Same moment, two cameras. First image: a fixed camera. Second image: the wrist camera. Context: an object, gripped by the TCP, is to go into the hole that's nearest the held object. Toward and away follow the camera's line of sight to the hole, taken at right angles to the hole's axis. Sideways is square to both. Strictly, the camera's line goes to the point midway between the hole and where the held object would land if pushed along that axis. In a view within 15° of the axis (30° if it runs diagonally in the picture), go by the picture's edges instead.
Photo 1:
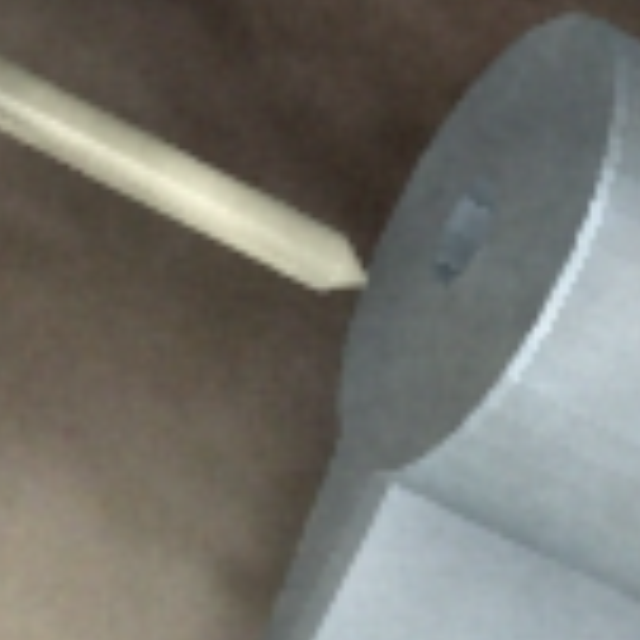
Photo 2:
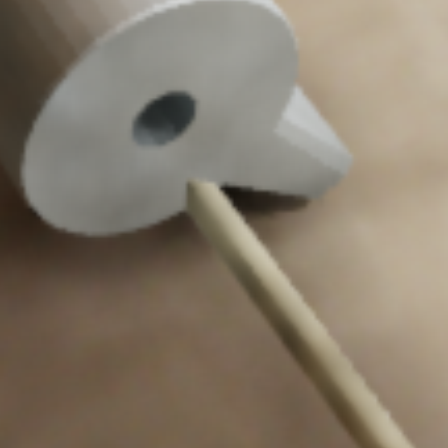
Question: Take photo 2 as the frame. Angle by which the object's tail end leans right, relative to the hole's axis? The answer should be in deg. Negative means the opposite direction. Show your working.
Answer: Leading end at (187, 178)
30 mm back along its center line: (348, 397)
If it were straight, that would be at (344, 400)
The difference has a component of 4.6 px right
At about 11.04 px/mm, that's 4.6 / 11.04 = 0.4 mm
Its tail end leans asin(0.4 / 30) = 1° that way, so its leading end points left
=> +1

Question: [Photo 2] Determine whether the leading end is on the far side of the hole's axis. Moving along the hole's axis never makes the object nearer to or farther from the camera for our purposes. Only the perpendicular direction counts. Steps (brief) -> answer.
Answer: Photo 2: leading end at (187, 178), hole at (164, 119)
Photo 1: leading end at (370, 283), hole at (464, 230)
Let g be the gap along the axis, d the offset away from photo 2's camera, and s the offset to the right in photo 2
s ≈ -1.5 mm
In photo 2 it looks 6.1 mm out along the axis: 0.81 g + 0.59 d = 6.1
In photo 1 it looks 5.8 mm across the axis (down is positive): 0.96 d + 0.29 s = 5.8
Solving: g = 2.8 mm, d = 6.5 mm
=> Yes
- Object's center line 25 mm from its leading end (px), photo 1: (17, 102)
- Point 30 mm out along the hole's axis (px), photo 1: (30, 2)
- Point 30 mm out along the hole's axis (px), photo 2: (321, 339)
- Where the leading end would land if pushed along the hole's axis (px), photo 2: (174, 159)
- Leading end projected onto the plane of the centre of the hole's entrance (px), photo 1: (408, 302)
